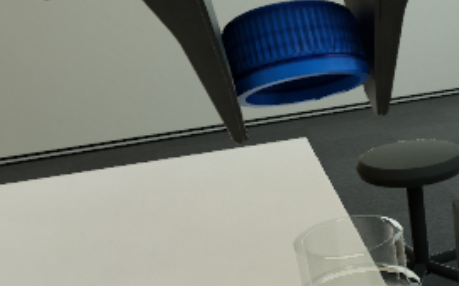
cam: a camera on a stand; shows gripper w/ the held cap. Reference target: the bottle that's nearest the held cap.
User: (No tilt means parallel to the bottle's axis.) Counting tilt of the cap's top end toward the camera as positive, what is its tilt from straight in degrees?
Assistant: -20°

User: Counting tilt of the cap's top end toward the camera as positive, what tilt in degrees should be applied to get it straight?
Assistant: 20°

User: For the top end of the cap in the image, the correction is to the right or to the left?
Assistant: right

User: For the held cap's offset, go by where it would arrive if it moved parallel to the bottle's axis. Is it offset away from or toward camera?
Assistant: Away

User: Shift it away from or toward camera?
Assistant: Toward

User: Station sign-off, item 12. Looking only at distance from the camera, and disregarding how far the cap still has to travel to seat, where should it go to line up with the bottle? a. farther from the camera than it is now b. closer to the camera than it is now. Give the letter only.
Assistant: b

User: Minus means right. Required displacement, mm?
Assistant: -4.8 mm

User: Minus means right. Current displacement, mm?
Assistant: 4.8 mm

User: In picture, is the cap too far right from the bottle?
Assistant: No
